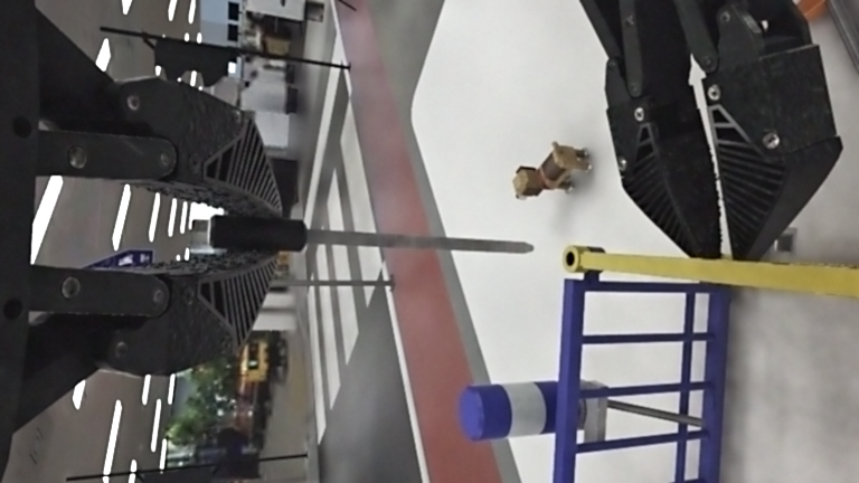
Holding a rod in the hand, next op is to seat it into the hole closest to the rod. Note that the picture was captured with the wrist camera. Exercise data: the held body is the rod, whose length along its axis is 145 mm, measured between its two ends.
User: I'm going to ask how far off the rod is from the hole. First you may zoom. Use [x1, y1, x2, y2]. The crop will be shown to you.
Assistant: [460, 180, 620, 340]
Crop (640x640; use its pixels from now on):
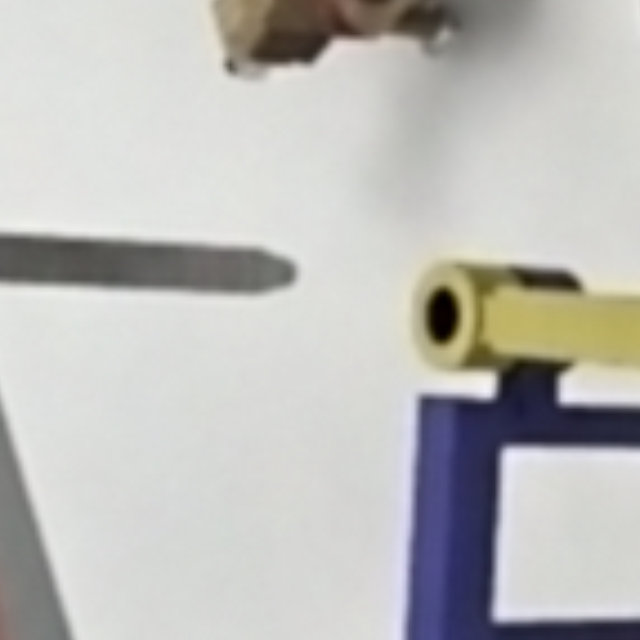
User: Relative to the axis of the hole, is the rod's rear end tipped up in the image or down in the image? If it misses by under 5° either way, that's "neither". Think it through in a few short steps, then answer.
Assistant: Leading end at x=289, y=273
30 mm back along its center line: x=76, y=261
If it were straight, that would be at x=67, y=262
The difference has a component of 1.2 px up in the image
At about 8.64 px/mm, that's 1.2 / 8.64 = 0.1 mm
Its rear end leans asin(0.1 / 30) = 0° that way
=> neither
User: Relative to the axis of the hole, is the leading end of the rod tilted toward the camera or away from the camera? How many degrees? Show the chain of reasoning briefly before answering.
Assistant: If it were straight, the rod would be seen about 58° from end-on
It's seen about 54° from end-on
Its rear end leans 58 - 54 = 4° toward the camera, so its leading end points away from the camera
=> Away, 4°
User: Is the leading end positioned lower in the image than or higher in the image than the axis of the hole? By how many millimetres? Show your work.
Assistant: Leading end at x=289, y=273, hole at x=441, y=315
Gap along the axis ≈ 22.5 mm
Pushed straight in, it lands at x=444, y=280
Its miss has a component of 35.6 px up in the image
Scale that way ≈ 7.98 px/mm
Offset = 35.6 / 7.98 = 4.5 mm
=> Higher, 4.5 mm
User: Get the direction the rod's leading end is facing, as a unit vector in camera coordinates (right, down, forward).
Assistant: [0.90, 0.05, 0.43]
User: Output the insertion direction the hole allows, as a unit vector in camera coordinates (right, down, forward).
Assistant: [0.93, 0.04, 0.36]
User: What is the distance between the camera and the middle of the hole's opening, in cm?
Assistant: 27.3 cm
